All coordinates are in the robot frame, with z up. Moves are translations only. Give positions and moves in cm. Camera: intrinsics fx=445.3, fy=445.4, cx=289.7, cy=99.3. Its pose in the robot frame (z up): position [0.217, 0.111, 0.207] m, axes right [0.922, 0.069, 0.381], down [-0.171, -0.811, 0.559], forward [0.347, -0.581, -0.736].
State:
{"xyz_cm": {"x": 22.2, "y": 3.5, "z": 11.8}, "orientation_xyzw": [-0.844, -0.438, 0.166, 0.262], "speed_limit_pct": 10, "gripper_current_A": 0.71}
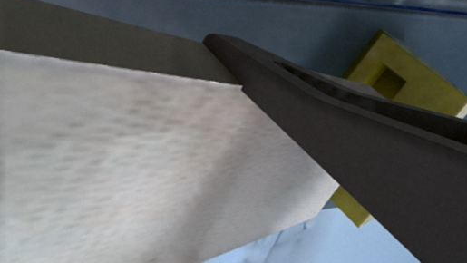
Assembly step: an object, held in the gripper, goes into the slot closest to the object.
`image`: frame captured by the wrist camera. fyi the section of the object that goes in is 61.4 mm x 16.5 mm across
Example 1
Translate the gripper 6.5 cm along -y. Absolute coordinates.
{"x": 22.2, "y": -3.0, "z": 11.8}

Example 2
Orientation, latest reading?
[-0.844, -0.438, 0.166, 0.262]

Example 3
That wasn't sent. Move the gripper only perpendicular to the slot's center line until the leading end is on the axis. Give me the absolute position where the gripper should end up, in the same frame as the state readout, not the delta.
{"x": 21.9, "y": 4.4, "z": 10.2}
